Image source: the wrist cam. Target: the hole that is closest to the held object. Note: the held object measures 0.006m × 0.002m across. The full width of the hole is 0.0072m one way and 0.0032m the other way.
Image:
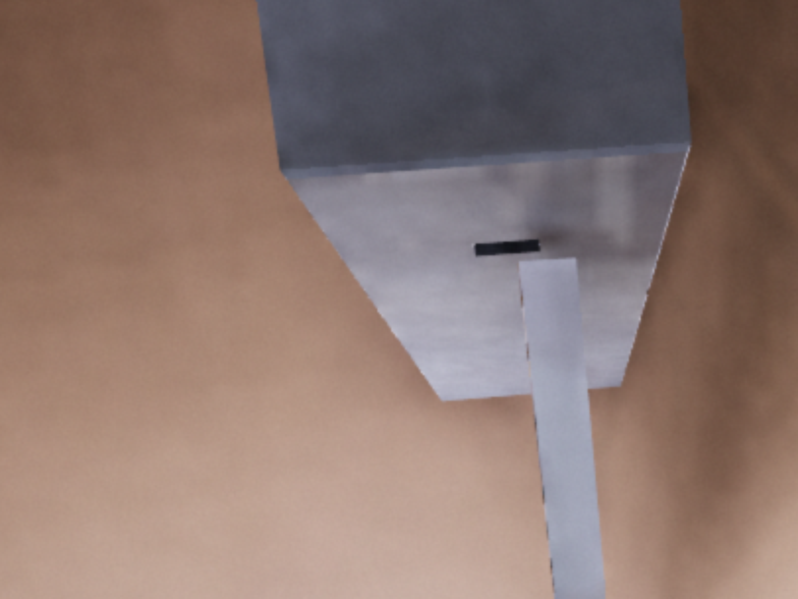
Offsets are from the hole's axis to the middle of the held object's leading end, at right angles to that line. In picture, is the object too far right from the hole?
Yes
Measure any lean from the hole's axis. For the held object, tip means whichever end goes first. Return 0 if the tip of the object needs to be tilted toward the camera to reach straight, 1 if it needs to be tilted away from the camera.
1
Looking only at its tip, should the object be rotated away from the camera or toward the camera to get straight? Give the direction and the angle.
Away from the camera, 12°
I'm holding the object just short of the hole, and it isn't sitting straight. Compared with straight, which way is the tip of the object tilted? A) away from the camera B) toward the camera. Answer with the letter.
B
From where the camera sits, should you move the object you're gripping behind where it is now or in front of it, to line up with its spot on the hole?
Behind
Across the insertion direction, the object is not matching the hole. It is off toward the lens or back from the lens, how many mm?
Toward the lens, 4.3 mm.
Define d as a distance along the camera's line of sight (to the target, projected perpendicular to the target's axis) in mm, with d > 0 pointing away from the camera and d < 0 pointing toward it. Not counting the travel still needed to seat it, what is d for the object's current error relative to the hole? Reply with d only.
-4.3
